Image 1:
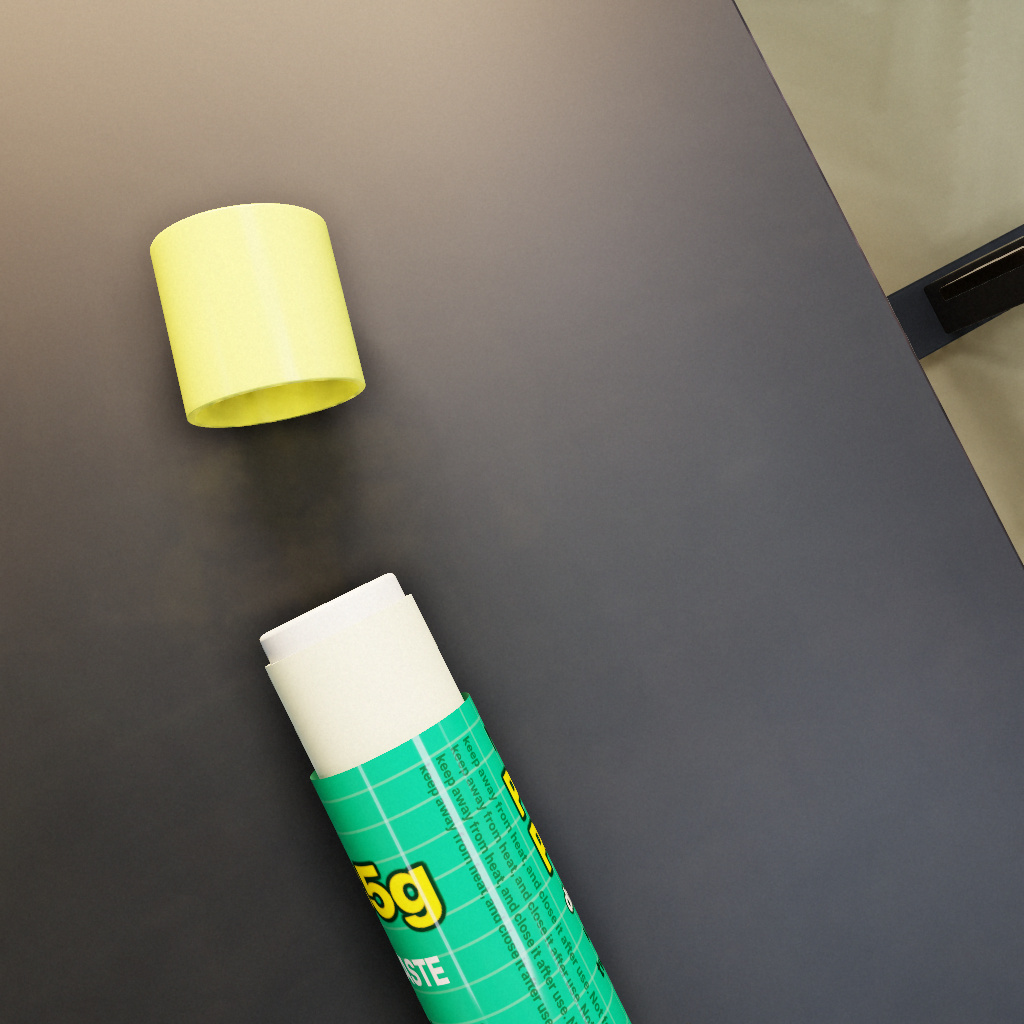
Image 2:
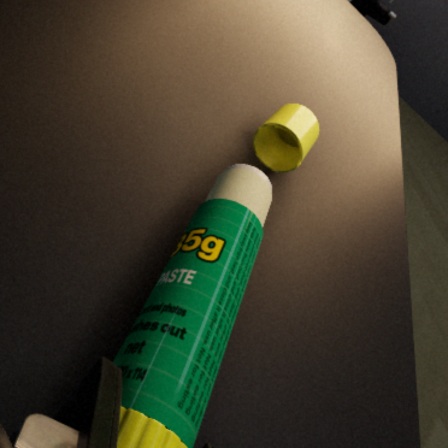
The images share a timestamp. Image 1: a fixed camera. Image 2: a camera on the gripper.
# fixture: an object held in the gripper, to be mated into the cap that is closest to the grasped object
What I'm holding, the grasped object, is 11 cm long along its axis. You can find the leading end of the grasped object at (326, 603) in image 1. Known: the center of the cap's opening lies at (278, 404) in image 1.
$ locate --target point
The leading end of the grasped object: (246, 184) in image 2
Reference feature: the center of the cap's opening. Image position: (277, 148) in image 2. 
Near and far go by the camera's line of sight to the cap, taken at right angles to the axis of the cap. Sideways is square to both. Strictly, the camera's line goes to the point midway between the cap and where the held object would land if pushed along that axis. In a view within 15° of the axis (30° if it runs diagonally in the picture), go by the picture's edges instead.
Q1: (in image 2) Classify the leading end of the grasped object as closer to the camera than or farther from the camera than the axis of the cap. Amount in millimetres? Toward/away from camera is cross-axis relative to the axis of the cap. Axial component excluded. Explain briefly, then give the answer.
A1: Image 2: leading end at (246, 184), cap at (277, 148)
Image 1: leading end at (326, 603), cap at (278, 404)
Let g be the gap along the axis, d the offset away from image 2's camera, and s the offset to the right in image 2
s ≈ 0.1 mm
In image 2 it looks 21.6 mm out along the axis: 0.61 g + 0.79 d = 21.6
In image 1 it looks 34.2 mm out along the axis: 0.98 g + 0.2 d - 0.03 s = 34.2
Solving: g = 34.8 mm, d = 0.5 mm
Final answer: 0.5 mm farther

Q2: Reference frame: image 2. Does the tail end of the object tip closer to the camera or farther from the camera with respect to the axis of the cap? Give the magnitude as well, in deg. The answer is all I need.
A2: 1° farther

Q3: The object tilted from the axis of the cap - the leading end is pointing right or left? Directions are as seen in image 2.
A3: left

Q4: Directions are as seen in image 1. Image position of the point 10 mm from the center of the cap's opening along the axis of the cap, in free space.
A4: (292, 461)

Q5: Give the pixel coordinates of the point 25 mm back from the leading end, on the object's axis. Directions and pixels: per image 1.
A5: (391, 736)

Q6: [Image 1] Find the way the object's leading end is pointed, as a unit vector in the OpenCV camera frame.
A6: [-0.44, -0.90, 0.01]

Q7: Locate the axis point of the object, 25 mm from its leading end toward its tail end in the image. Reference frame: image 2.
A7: (228, 226)

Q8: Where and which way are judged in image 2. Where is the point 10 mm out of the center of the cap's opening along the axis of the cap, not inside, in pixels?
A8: (269, 157)

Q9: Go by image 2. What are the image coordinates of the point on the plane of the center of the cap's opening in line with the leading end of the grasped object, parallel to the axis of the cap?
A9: (277, 148)

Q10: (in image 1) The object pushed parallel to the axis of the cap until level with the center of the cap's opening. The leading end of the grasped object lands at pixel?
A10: (279, 404)
